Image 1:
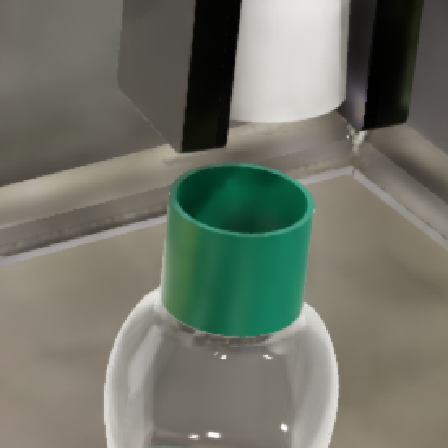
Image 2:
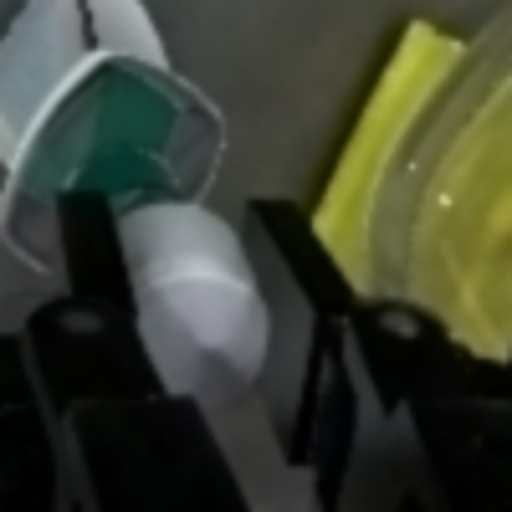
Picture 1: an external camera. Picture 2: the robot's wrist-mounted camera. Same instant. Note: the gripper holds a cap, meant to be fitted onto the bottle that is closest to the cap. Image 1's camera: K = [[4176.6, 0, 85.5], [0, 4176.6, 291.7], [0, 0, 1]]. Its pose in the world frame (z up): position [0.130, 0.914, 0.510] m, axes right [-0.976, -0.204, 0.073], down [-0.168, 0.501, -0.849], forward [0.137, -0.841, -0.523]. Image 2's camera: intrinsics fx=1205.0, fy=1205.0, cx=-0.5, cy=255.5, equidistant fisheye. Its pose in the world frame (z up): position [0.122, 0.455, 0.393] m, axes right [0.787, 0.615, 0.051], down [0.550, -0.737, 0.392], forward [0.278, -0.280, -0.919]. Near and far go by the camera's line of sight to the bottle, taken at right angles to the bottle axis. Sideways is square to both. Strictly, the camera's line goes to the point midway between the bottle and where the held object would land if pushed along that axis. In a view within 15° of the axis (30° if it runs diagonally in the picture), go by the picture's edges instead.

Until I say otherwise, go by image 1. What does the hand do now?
Tilt the cap's tail end 4° to the right and 6° toward the viewer, pivoting on its leading end. Shift the cap 1.1 mm to the left and 3.1 mm away from the viewer. Then guide it straight on.
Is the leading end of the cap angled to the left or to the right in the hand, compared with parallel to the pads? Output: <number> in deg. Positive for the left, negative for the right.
0
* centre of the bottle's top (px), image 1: (241, 199)
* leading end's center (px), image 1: (261, 91)
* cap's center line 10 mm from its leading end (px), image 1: (264, 22)
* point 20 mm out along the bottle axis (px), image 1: (255, 72)
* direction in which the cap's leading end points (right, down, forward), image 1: [-0.02, 0.91, 0.42]
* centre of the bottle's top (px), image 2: (138, 243)
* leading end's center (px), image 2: (165, 273)
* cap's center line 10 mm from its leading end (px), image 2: (177, 311)
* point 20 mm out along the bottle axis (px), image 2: (160, 297)
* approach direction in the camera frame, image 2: [-0.05, -0.39, 0.92]
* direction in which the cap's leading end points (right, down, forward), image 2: [-0.05, -0.50, 0.86]
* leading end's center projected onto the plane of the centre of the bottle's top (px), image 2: (143, 224)
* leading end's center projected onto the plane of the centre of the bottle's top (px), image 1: (248, 211)
